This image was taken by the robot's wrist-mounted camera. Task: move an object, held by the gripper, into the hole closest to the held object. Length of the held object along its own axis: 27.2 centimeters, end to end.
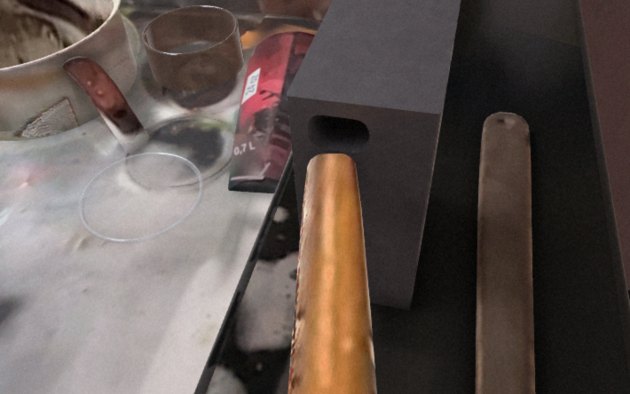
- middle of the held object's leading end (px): (331, 164)
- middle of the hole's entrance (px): (338, 134)
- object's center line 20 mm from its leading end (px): (332, 235)
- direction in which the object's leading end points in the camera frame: [0.03, -0.77, 0.64]
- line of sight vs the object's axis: 45°
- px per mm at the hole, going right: 4.3
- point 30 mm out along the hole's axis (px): (303, 231)
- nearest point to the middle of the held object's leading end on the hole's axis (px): (330, 154)
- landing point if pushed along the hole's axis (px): (338, 144)

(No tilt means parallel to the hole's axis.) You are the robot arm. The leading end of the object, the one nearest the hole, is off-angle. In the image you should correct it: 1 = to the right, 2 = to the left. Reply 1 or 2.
1

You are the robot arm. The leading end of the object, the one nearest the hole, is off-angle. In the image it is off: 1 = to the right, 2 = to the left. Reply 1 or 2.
2

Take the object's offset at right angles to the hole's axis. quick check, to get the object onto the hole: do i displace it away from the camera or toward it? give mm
toward the camera, 2.9 mm

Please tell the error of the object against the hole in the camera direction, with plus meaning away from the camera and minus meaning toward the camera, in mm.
+2.9 mm
